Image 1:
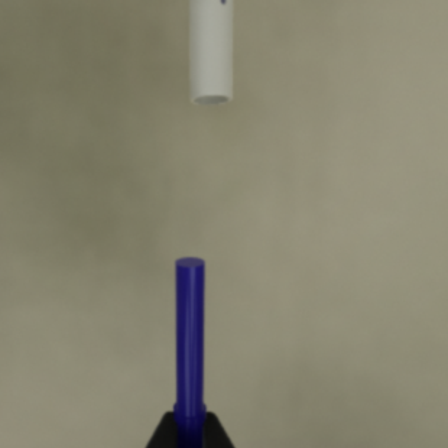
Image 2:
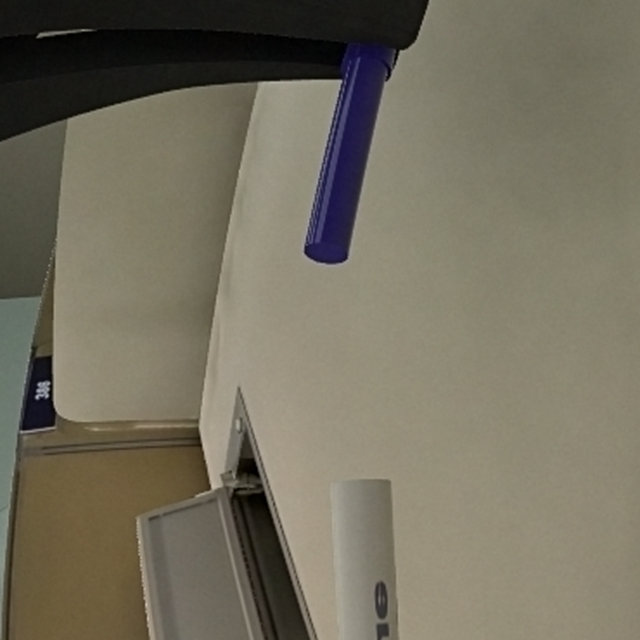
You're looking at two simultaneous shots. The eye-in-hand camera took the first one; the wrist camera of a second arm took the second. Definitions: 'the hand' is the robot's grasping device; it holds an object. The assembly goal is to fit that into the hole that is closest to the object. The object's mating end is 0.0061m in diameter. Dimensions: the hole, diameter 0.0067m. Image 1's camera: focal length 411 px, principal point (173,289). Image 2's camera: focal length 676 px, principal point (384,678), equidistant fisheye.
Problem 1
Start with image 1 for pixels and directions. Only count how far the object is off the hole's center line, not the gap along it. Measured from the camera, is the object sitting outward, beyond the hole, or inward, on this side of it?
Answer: Inward
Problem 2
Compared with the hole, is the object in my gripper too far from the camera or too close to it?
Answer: It's too close to the camera.
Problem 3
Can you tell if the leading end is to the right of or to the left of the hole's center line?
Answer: left
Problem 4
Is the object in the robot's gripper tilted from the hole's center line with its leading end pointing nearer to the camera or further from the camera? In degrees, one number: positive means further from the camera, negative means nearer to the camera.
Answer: -11
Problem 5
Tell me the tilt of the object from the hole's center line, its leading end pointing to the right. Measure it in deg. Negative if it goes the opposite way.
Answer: 1
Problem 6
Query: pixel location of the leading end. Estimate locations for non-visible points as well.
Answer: (190,262)
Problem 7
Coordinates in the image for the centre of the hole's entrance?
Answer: (211,100)
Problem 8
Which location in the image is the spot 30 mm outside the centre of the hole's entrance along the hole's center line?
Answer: (210,251)
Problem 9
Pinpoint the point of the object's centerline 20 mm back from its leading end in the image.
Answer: (189,347)
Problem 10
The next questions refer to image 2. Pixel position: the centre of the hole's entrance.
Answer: (361,483)
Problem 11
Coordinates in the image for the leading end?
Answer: (326,253)
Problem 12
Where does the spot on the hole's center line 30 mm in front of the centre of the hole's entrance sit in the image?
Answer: (351,278)
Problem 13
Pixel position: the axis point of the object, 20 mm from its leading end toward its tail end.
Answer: (349,143)
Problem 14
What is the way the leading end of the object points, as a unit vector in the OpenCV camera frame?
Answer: [-0.13, 0.99, 0.10]
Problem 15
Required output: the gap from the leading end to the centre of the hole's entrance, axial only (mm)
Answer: 31.4
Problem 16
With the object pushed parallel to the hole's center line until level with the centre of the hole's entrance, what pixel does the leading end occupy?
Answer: (335,478)
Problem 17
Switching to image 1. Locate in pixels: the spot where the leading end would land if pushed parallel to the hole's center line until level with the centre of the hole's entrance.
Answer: (188,94)
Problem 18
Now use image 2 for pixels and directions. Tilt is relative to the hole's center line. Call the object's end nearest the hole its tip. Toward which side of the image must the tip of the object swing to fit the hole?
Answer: Right
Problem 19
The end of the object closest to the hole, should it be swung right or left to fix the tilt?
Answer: It should be swung right.
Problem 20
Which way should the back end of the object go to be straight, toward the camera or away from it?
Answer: Toward the camera, by 4°.
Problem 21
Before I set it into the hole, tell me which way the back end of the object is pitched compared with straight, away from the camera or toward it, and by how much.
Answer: Away from the camera by 4°
